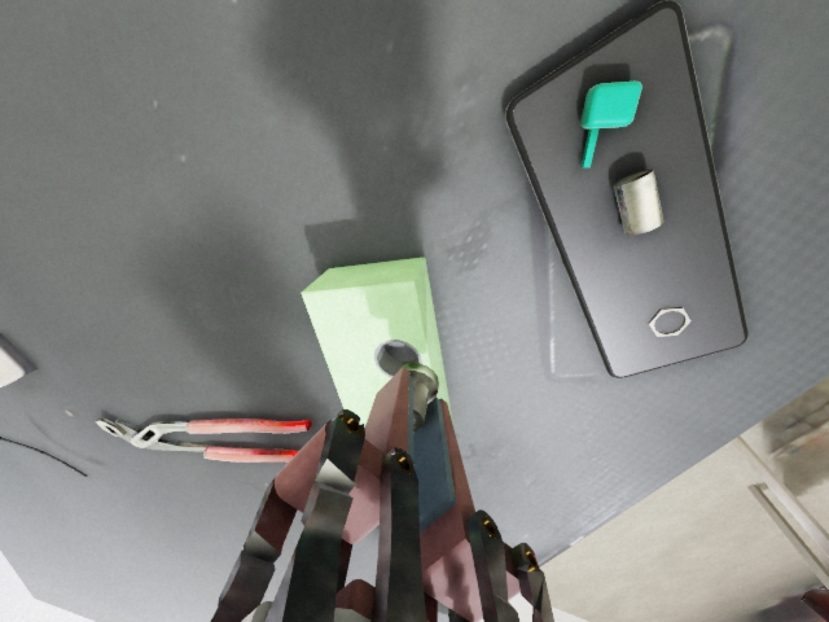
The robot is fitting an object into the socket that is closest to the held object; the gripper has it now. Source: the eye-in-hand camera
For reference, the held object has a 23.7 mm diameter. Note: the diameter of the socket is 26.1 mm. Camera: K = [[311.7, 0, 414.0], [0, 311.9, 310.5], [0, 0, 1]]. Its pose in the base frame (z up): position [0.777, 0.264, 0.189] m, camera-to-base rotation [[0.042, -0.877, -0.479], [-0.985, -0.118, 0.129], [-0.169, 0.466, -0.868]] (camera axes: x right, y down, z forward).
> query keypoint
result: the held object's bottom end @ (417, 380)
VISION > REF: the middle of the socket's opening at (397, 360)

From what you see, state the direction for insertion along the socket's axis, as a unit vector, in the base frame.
[0.00, 0.00, -1.00]

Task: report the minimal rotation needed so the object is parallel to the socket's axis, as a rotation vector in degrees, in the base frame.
[1, 0, 0]

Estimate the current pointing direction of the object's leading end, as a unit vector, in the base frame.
[0.00, -0.02, -1.00]

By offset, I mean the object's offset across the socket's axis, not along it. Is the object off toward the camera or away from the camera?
toward the camera

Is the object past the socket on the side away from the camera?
No

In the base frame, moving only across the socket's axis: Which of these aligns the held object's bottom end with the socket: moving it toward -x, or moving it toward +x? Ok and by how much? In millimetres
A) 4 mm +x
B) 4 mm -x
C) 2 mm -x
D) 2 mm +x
B
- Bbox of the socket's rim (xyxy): [376, 342, 418, 377]
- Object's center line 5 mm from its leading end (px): (415, 387)
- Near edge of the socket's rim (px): (402, 343)
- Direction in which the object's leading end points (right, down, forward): [0.19, -0.46, 0.87]
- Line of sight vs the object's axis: 42°
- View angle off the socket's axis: 39°
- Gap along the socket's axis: 20 mm
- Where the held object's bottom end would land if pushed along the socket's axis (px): (422, 358)
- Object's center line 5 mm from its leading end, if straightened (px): (415, 387)
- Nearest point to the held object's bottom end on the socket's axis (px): (389, 382)
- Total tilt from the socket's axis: 1°
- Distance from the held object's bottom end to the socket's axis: 16 mm
